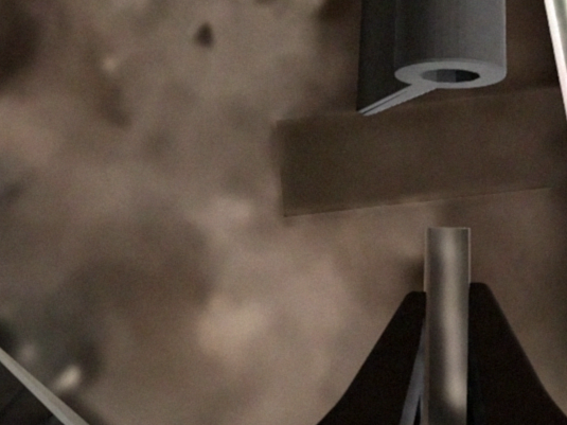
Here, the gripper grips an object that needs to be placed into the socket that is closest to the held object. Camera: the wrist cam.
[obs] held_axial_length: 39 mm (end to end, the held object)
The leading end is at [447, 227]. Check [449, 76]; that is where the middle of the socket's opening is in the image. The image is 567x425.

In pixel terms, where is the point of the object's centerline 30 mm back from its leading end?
[446, 417]
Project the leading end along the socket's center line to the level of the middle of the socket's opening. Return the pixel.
[449, 78]
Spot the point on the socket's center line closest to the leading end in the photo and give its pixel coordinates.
[448, 227]
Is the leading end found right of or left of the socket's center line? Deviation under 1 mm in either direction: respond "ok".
ok
